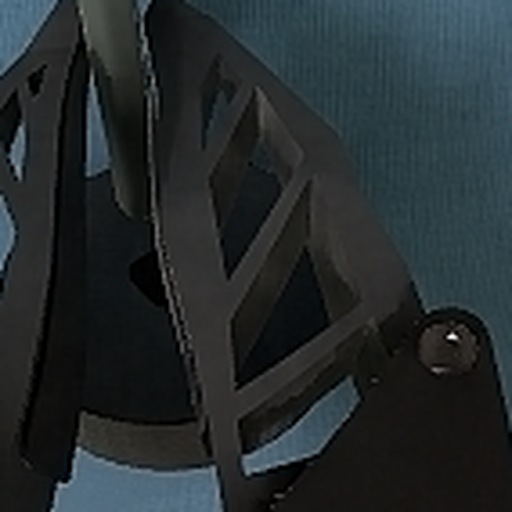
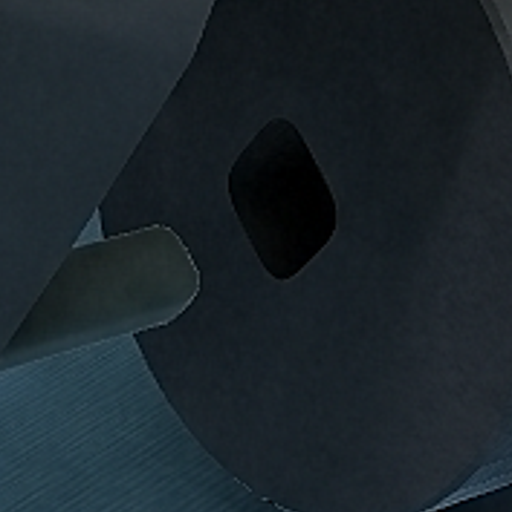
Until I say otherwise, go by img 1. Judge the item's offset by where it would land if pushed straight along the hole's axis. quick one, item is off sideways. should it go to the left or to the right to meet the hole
to the right
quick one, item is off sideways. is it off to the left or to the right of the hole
to the left
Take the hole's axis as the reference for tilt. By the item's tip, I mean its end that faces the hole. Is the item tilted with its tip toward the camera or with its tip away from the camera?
It's tilted 3° with its tip toward the camera.
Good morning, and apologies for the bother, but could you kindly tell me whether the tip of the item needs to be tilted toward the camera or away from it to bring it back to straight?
Away
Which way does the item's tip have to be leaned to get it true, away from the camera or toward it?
Away
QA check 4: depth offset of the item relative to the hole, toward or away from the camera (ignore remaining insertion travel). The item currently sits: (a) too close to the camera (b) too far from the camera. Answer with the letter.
b
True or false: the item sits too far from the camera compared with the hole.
True
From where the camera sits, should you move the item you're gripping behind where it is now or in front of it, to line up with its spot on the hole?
In front
